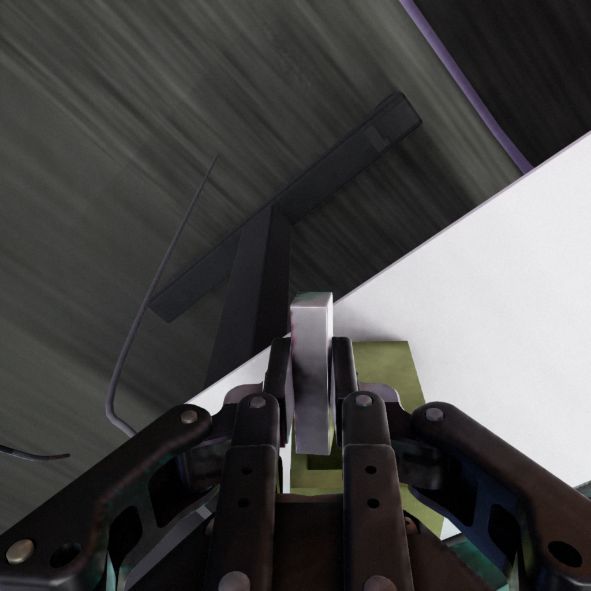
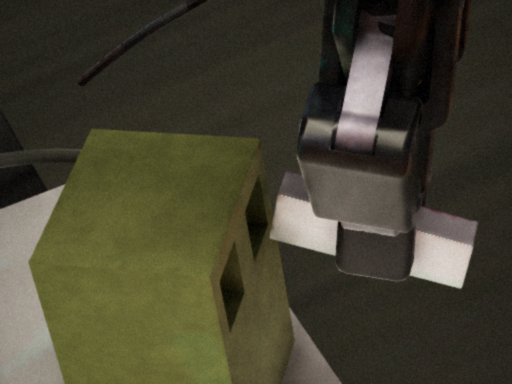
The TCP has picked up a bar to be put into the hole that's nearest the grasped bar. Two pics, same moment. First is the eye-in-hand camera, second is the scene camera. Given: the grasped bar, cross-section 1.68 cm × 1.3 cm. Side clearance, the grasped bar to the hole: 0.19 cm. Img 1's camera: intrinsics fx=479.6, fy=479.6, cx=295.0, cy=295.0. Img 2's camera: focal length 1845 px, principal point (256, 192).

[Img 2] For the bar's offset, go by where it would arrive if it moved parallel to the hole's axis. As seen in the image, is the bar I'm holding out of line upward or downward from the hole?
upward
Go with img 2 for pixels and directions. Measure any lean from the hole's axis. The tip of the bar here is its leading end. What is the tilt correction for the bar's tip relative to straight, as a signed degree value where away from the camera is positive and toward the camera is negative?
+11°
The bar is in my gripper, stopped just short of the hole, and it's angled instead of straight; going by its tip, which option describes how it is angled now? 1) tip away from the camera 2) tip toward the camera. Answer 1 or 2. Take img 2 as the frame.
2
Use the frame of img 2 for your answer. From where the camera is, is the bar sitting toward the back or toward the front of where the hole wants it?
back
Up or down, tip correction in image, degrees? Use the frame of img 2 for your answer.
Down 11°
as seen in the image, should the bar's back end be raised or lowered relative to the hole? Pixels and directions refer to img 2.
it should be raised.
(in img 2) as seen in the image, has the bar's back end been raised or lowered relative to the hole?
it's been lowered.
